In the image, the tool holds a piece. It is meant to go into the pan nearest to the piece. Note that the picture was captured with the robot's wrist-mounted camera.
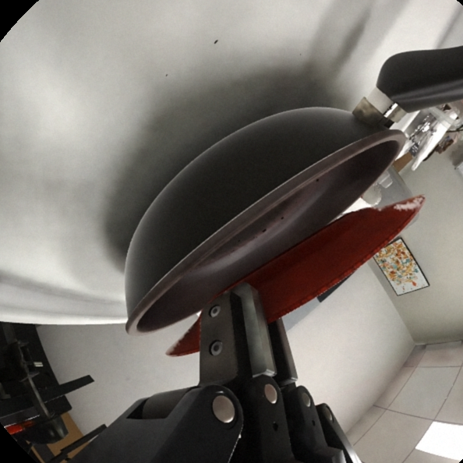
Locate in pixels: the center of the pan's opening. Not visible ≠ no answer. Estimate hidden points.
(279, 252)
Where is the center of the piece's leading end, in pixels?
(285, 257)
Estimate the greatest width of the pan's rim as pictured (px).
325
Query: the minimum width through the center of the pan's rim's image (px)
46
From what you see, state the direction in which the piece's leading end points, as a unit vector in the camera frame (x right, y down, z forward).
[-0.50, -0.84, 0.23]
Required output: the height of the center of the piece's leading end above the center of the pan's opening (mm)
8
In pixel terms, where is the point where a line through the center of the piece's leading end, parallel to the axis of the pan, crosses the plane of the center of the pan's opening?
(280, 250)
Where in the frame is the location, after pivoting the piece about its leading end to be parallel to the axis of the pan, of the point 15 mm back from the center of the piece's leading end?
(294, 270)
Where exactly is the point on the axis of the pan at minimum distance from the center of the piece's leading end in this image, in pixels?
(284, 259)
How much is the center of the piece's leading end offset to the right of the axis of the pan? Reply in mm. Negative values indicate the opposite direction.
+2
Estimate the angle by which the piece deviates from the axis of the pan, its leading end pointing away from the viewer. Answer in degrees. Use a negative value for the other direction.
0
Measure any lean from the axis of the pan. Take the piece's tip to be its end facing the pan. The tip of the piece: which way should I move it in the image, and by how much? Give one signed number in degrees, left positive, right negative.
4°
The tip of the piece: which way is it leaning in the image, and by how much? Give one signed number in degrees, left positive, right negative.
-4°
